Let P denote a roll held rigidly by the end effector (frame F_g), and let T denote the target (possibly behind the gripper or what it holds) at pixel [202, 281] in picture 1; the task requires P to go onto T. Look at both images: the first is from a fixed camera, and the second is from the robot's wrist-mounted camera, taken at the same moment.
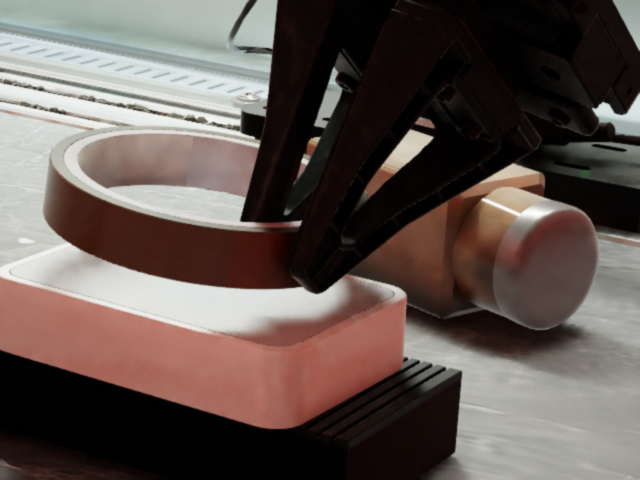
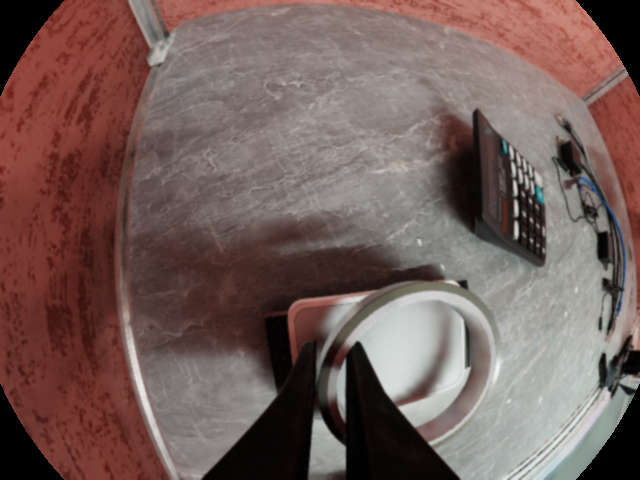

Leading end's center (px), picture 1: (202, 229)
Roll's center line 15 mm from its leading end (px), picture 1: (210, 179)
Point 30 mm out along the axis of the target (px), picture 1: (207, 178)
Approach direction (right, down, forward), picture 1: [-0.06, 0.95, 0.29]
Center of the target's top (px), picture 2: (390, 354)
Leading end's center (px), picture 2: (410, 370)
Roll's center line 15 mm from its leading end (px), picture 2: (421, 382)
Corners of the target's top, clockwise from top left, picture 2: (284, 303), (461, 277), (465, 383), (301, 426)
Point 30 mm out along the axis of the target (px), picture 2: (416, 372)
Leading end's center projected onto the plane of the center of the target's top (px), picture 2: (400, 363)
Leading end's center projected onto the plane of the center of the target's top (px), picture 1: (200, 271)
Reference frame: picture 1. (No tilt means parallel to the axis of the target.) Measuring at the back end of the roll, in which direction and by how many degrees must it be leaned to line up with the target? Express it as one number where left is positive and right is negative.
+5.8°
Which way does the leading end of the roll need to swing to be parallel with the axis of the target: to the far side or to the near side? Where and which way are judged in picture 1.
Near side
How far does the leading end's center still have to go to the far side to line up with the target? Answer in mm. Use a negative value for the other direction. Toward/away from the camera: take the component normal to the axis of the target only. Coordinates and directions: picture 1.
-8.4
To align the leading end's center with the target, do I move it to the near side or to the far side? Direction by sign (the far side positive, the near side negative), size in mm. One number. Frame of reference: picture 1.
-8.4
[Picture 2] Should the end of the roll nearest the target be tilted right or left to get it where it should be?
left
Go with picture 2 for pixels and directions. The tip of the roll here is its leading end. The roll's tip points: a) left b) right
b
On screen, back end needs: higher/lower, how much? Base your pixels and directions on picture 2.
Higher, 2.2°
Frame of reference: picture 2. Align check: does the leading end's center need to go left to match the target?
Yes
